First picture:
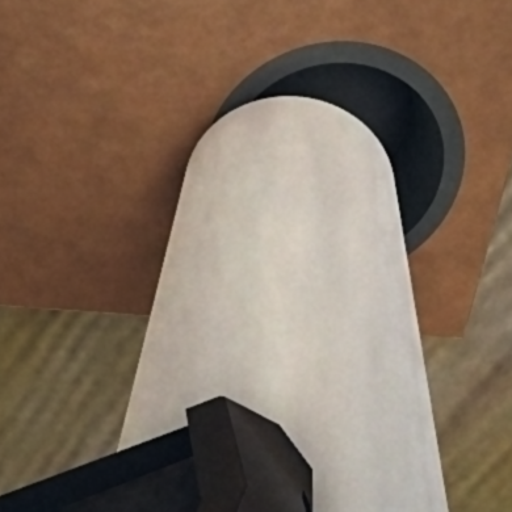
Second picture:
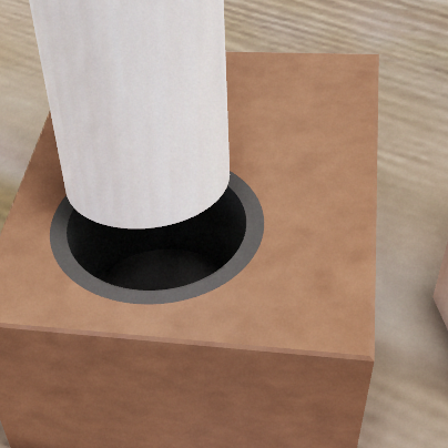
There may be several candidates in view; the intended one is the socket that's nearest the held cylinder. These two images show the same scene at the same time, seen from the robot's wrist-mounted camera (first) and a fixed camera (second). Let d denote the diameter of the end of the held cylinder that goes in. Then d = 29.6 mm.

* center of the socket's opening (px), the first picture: (334, 168)
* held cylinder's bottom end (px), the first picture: (289, 192)
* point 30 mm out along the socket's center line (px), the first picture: (369, 278)
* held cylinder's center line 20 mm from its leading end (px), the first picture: (286, 269)
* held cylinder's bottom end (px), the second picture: (147, 179)
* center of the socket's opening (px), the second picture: (155, 223)
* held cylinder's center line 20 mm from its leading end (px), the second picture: (135, 77)
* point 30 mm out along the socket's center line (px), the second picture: (141, 80)
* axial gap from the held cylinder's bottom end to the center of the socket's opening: 4.4 mm
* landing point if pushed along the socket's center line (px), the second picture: (148, 197)
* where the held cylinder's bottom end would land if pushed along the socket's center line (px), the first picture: (286, 179)

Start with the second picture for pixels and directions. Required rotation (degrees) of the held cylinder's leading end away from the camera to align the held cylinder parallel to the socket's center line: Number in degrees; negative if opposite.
7

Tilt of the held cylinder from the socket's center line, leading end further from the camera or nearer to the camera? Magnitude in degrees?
7 deg nearer

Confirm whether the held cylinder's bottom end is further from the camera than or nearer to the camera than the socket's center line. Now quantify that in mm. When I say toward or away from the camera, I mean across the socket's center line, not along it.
7.1 mm further
